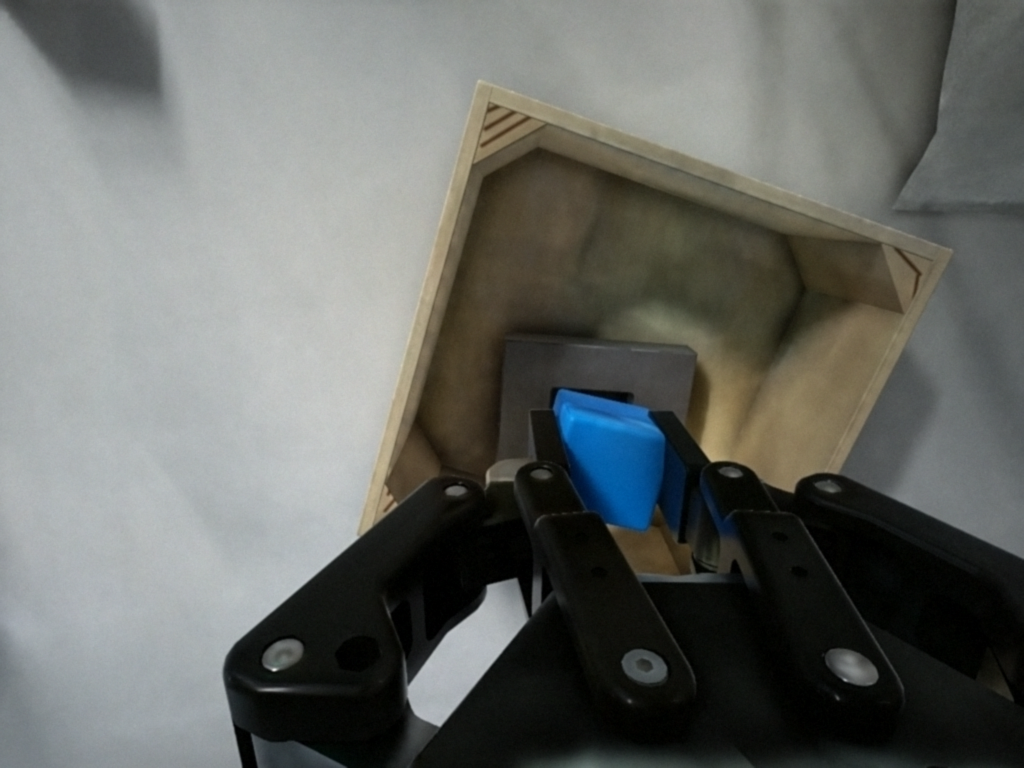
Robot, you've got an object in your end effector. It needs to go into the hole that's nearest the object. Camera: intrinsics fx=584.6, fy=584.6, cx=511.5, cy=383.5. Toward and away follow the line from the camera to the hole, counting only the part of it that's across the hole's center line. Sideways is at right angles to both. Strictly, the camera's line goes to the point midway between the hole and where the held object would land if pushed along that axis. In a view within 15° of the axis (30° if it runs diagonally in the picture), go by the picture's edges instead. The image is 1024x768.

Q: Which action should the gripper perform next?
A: Tilt the object's back end 2° to the left, pivoting on its leading end. Roll it 9° anticlockwise, as seen from its back end. Move the object 7.9 mm away from the viewer. Then push it straight in.
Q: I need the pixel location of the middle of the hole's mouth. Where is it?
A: [588, 426]
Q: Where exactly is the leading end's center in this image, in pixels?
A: [592, 439]
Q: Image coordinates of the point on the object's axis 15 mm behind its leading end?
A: [600, 457]
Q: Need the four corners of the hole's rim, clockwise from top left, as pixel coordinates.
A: [550, 386], [634, 392], [624, 465], [543, 459]
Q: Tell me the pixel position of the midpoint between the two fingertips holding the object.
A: [598, 441]
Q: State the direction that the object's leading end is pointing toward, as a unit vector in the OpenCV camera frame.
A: [-0.03, -0.24, 0.97]
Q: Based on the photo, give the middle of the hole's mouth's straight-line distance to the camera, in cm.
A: 21.6 cm
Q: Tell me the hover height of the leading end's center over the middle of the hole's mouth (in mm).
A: 30.6
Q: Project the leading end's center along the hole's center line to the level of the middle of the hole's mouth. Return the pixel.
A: [581, 407]
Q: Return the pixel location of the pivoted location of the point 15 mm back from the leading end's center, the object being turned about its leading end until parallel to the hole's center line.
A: [599, 459]
